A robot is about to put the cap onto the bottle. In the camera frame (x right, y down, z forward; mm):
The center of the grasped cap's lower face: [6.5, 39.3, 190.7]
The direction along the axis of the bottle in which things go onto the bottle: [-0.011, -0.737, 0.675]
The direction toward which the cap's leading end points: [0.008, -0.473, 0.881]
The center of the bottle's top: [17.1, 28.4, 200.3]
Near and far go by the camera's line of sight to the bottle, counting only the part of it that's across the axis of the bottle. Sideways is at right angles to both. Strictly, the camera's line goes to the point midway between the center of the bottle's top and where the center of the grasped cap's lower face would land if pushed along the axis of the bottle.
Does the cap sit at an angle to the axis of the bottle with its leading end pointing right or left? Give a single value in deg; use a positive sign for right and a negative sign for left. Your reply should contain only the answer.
0

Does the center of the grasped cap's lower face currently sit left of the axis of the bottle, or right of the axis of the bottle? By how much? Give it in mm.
Left, 11 mm

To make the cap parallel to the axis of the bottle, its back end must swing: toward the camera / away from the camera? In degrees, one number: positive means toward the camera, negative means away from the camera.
-19
